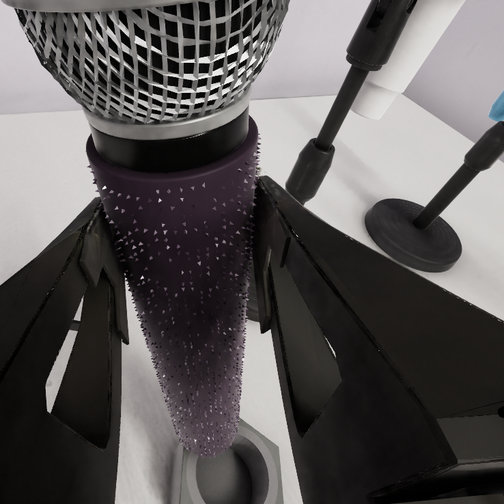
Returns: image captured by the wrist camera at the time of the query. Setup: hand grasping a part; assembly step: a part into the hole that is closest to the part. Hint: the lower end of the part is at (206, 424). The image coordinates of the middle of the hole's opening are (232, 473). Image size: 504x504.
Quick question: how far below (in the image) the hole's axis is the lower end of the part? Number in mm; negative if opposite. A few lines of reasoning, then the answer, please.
Leading end at (206, 424), hole at (232, 473)
Gap along the axis ≈ 8.0 mm
Pushed straight in, it lands at (204, 427)
Its miss has a component of 44.9 px up in the image
Scale that way ≈ 1.97 px/mm
Offset = 44.9 / 1.97 = 22.8 mm
Final answer: -22.8
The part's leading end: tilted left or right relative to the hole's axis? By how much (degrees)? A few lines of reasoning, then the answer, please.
Leading end at (206, 424)
50 mm back along its center line: (202, 385)
If it were straight, that would be at (227, 394)
The difference has a component of 24.3 px left
At about 2.04 px/mm, that's 24.3 / 2.04 = 11.9 mm
Its tail end leans asin(11.9 / 50) = 14° that way, so its leading end points right
Final answer: 14 deg right
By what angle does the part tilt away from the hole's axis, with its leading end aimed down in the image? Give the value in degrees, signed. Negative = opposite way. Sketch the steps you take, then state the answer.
Leading end at (206, 424)
50 mm back along its center line: (202, 385)
If it were straight, that would be at (227, 394)
The difference has a component of 8.5 px up in the image
At about 2.13 px/mm, that's 8.5 / 2.13 = 4.0 mm
Its tail end leans asin(4.0 / 50) = 5° that way, so its leading end points down in the image
Final answer: 5
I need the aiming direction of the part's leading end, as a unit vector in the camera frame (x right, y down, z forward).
[0.08, 0.72, 0.69]
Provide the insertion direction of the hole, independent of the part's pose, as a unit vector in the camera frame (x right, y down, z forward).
[-0.16, 0.66, 0.73]
